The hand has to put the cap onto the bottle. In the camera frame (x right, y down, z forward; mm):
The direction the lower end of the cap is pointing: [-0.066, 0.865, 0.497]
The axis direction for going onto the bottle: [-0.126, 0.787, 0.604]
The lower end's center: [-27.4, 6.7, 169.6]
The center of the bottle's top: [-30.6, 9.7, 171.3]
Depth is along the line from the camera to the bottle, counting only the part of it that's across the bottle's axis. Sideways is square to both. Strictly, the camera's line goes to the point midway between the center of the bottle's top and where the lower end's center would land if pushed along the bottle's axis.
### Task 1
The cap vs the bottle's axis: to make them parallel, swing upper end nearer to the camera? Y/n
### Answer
Yes

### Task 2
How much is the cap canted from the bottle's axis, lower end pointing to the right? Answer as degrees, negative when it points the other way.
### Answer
+2

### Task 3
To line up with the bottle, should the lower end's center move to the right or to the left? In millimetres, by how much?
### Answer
Left, 2.7 mm
